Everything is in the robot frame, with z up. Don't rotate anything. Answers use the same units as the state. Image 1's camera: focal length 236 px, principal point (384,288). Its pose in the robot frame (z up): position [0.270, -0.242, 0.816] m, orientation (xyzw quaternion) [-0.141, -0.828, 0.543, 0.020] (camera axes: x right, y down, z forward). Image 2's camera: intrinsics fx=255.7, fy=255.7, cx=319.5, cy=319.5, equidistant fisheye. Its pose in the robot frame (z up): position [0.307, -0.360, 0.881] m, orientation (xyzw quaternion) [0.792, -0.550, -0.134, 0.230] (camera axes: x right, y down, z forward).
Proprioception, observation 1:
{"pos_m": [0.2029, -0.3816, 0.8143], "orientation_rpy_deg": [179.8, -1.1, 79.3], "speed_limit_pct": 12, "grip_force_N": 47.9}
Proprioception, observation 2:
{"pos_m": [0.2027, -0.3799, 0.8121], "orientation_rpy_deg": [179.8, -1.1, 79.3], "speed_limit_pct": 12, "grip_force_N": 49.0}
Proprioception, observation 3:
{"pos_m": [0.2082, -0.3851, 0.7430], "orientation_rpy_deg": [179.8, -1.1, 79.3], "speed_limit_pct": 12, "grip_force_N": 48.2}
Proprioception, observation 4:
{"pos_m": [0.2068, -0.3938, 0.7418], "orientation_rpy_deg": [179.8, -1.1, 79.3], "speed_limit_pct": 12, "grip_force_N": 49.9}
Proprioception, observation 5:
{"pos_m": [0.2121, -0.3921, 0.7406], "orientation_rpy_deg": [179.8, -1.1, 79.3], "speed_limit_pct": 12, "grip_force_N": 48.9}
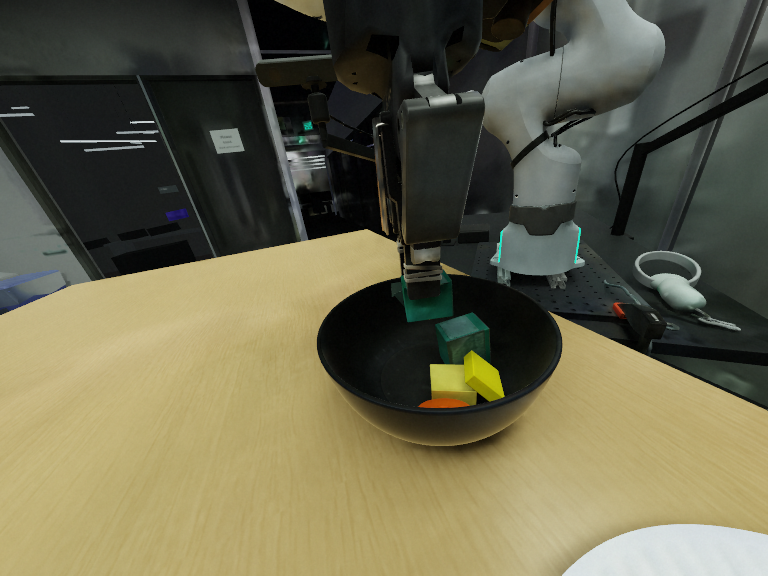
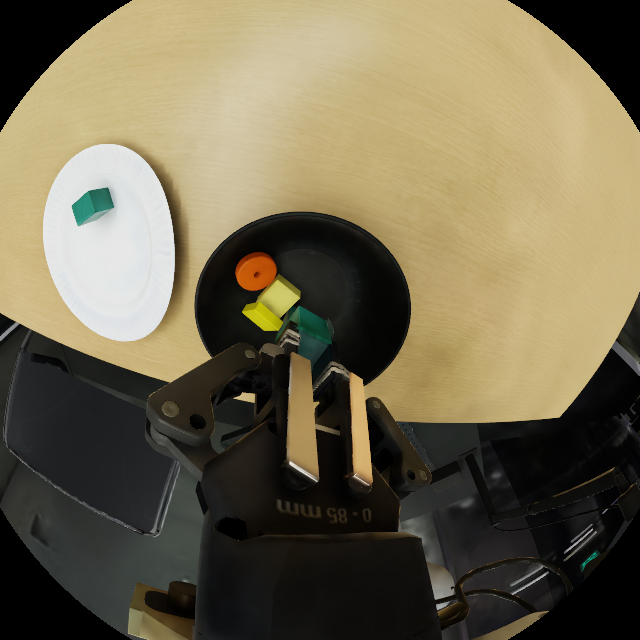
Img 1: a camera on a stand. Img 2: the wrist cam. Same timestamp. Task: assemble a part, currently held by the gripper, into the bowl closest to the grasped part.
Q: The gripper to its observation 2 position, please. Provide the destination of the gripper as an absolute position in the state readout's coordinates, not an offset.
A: [0.2027, -0.3799, 0.8121]

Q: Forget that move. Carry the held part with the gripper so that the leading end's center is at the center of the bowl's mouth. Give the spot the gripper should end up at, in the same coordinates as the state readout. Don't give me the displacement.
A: [0.2117, -0.3924, 0.7376]

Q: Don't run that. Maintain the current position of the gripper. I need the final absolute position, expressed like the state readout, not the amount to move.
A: [0.2121, -0.3921, 0.7406]
